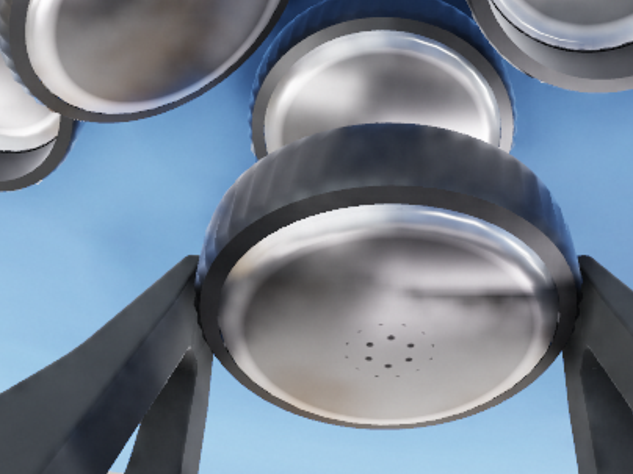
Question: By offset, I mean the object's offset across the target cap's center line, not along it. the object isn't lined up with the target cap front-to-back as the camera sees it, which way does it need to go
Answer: back, away from the camera
